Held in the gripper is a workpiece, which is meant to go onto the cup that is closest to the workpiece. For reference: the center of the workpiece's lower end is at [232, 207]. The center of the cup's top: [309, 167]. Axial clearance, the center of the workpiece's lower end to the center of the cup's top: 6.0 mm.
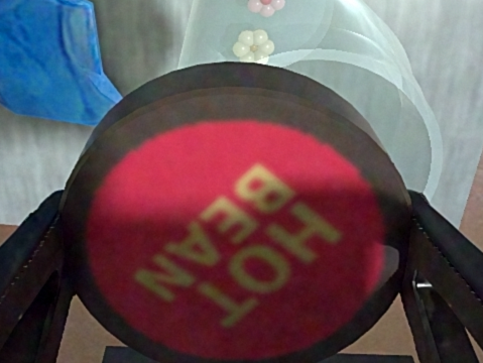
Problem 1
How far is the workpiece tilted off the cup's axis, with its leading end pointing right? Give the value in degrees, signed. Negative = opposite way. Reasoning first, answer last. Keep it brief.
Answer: Leading end at [232, 207]
10 mm back along its center line: [233, 244]
If it were straight, that would be at [233, 245]
The difference has a component of 0.5 px right
At about 4.92 px/mm, that's 0.5 / 4.92 = 0.1 mm
Its rear end leans asin(0.1 / 10) = 1° that way, so its leading end points left
Final answer: -1

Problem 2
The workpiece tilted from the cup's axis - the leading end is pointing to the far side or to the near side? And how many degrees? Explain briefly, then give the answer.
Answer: If it were straight, the workpiece would be seen about 43° from end-on
It's seen about 42° from end-on
Its rear end leans 43 - 42 = 1° to the near side, so its leading end points to the far side
Final answer: far side, 1°

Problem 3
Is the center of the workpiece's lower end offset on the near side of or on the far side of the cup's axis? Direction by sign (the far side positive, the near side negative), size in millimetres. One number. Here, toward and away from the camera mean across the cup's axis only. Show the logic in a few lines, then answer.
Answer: Leading end at [232, 207], cup at [309, 167]
Gap along the axis ≈ 6.0 mm
Pushed straight on, it lands at [232, 188]
Its miss has a component of 12.6 px to the far side
Scale that way ≈ 3.55 px/mm
Offset = 12.6 / 3.55 = 3.5 mm
Final answer: 3.5
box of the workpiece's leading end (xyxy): [74, 62, 394, 326]
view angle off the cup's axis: 40°
